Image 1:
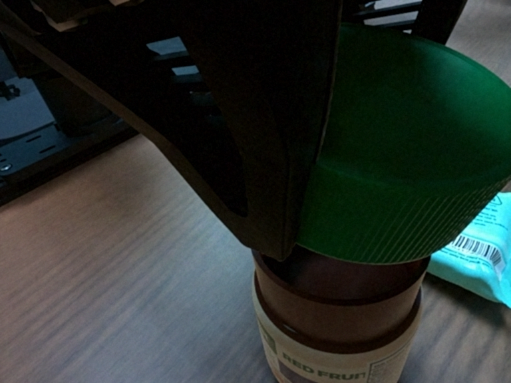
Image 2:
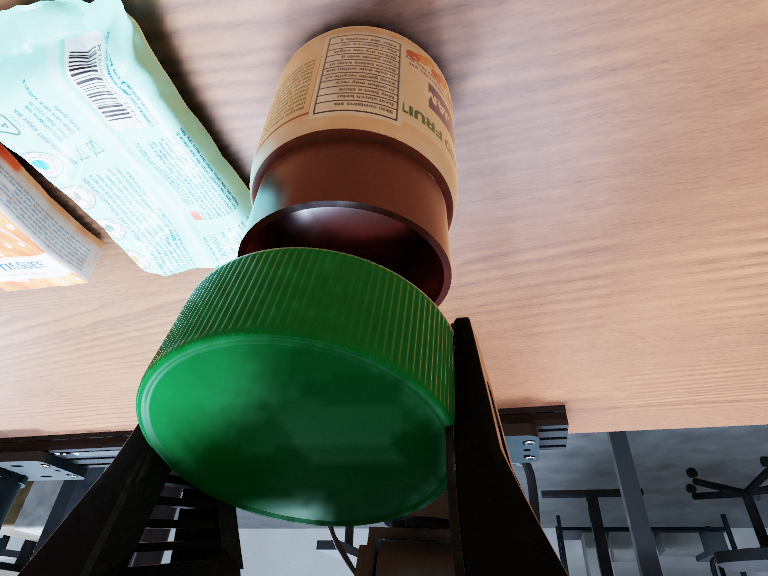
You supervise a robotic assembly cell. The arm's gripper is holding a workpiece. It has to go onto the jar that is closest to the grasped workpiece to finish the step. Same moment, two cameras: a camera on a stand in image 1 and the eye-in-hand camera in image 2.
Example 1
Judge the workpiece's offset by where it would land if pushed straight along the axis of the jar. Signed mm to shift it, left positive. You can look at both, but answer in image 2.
-3.5 mm
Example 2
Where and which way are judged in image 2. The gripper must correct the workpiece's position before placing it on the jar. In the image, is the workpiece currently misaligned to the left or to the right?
To the left
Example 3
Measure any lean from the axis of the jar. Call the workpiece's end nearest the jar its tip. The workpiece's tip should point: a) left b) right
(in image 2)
a
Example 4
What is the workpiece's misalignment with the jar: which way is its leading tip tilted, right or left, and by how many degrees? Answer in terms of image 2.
Right, 5 degrees
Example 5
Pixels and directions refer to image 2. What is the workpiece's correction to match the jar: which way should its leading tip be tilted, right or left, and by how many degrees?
Left, 5 degrees
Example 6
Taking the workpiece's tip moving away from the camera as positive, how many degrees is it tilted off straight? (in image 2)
14°
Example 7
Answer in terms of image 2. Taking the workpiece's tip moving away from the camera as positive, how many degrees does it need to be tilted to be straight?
-14°
